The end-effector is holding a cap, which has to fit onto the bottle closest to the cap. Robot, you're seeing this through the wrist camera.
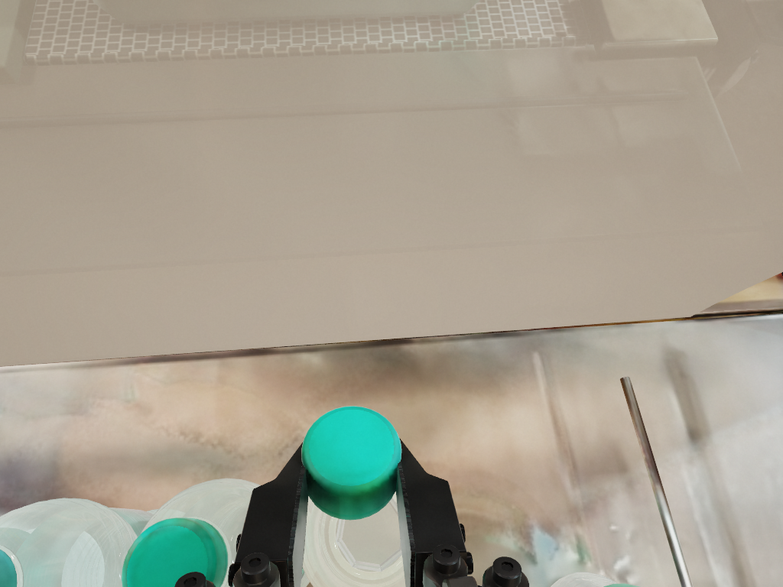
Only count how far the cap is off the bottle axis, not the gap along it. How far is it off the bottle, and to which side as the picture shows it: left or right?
7.1 mm to the left

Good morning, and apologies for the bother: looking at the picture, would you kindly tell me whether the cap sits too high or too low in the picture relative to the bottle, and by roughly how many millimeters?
Too high, by 17.3 mm

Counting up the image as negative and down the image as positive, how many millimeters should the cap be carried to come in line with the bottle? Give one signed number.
+17.3 mm

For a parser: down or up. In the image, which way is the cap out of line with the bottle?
up

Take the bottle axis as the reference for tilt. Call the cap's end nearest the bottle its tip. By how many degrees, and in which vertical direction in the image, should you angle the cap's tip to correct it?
22° up

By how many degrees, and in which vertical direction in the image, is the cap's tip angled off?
22° down

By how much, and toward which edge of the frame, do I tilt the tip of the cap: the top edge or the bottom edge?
22° toward the top edge
